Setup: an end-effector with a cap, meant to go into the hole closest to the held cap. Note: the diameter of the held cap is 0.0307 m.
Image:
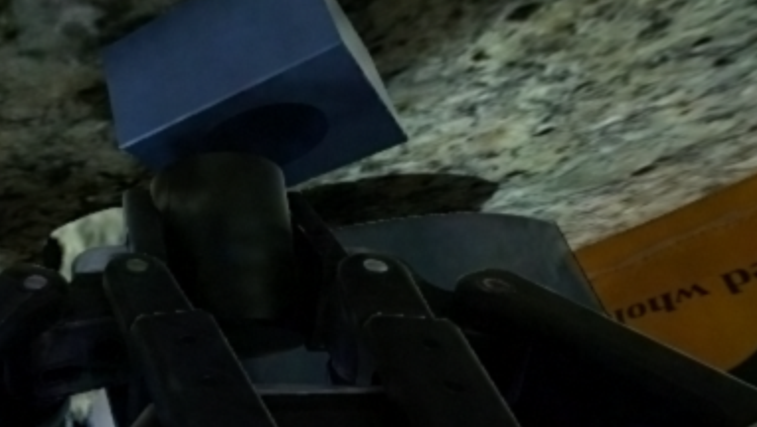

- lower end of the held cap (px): (216, 183)
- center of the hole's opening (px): (262, 141)
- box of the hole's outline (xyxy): [197, 102, 329, 174]
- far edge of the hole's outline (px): (268, 170)
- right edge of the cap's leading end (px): (283, 174)
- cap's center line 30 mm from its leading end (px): (229, 309)
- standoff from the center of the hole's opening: 7.7 mm
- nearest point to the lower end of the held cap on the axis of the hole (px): (271, 169)
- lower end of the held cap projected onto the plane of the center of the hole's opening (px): (208, 156)
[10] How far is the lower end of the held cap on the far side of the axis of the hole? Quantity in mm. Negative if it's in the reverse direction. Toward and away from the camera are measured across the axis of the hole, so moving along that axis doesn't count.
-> 0.1
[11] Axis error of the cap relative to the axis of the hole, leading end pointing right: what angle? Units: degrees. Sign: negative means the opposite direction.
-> 8
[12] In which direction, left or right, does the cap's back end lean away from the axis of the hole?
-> left
